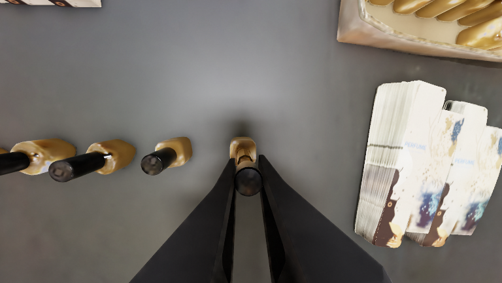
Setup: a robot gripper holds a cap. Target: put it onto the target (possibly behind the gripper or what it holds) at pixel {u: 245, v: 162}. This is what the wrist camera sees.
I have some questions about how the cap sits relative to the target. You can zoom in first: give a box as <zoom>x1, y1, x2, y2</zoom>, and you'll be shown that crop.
<zoom>200, 130, 300, 230</zoom>
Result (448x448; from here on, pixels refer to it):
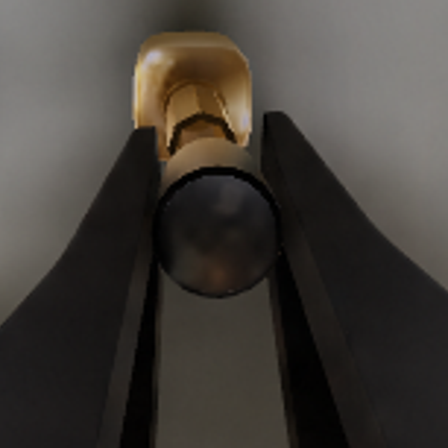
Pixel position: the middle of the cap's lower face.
(211, 187)
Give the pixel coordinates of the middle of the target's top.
(202, 145)
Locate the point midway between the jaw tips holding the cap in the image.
(209, 149)
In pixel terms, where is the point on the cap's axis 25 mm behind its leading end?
(216, 224)
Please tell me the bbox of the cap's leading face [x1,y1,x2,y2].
[160, 136, 262, 237]
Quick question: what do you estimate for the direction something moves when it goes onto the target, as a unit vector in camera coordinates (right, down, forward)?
[-0.09, -0.15, 0.98]
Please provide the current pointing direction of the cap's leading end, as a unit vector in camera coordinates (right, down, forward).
[-0.05, -0.01, 1.00]
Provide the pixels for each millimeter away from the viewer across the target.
5.7
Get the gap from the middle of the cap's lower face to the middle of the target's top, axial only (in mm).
11.2 mm
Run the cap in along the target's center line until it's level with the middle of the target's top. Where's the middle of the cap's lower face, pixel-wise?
(207, 165)
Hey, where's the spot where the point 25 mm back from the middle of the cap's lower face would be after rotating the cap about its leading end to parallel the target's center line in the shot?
(226, 252)
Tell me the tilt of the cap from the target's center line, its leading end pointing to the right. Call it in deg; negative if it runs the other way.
0.9
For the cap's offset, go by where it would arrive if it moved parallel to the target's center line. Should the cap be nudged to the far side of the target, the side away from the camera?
No
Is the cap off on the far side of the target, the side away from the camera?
Yes
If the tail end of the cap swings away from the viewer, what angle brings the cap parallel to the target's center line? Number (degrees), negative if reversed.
8.5
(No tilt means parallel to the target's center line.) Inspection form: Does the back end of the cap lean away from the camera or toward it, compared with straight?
The back end leans 8.5° toward the camera.
